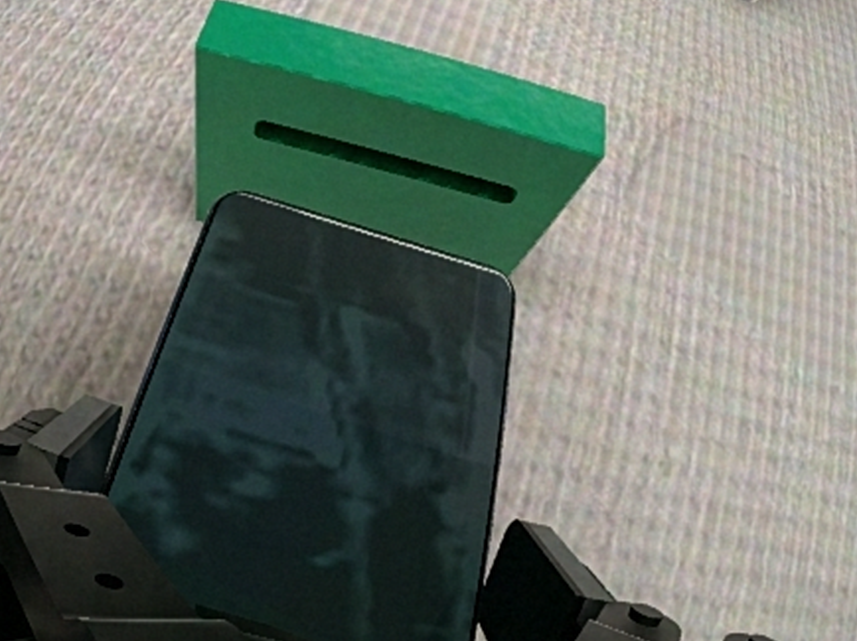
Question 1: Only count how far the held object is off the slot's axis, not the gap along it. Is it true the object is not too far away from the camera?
Yes
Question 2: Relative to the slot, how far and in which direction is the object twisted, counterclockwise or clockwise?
It's twisted 2° clockwise.
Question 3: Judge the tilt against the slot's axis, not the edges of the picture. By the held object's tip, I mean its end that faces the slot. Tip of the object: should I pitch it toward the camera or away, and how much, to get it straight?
Toward, 9°
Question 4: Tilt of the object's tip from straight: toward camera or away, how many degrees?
Away, 9°
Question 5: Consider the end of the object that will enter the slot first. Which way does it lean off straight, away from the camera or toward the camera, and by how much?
Away from the camera, 9°
